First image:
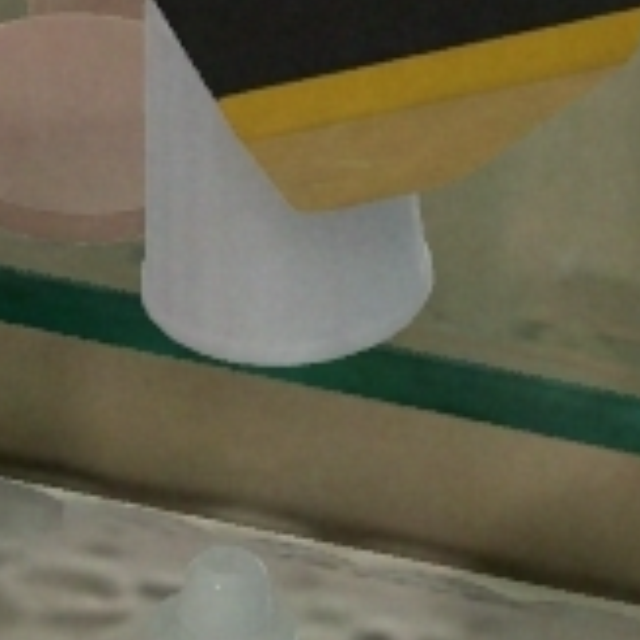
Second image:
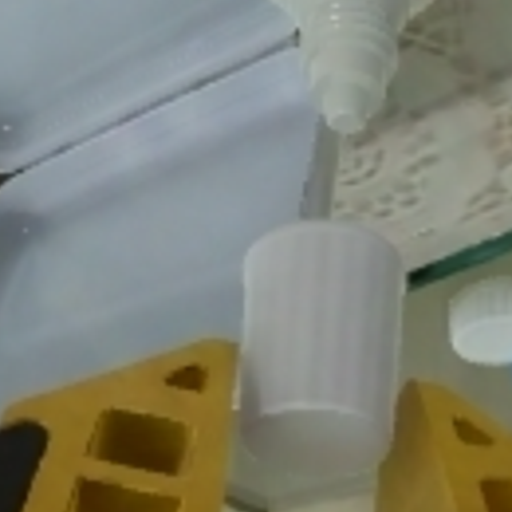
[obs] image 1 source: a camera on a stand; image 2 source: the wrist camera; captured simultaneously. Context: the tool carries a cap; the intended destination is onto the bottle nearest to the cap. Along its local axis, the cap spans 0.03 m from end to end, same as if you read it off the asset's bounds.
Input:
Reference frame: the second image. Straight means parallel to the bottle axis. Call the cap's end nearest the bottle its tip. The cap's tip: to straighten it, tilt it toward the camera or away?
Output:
Toward, by 6°.
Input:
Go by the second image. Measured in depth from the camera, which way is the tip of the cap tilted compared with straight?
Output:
Away from the camera
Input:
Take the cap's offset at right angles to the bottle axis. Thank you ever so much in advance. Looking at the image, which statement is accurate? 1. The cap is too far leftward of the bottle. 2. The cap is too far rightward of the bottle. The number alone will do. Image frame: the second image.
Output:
1
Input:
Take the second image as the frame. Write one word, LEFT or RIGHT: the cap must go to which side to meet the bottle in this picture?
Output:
RIGHT
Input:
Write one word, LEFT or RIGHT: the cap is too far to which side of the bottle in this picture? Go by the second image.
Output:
LEFT
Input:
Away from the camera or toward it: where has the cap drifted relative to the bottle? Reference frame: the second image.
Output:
Away from it
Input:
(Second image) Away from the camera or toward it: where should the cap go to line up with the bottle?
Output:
Toward it
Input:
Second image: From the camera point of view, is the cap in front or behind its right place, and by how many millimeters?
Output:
Behind, 4 mm
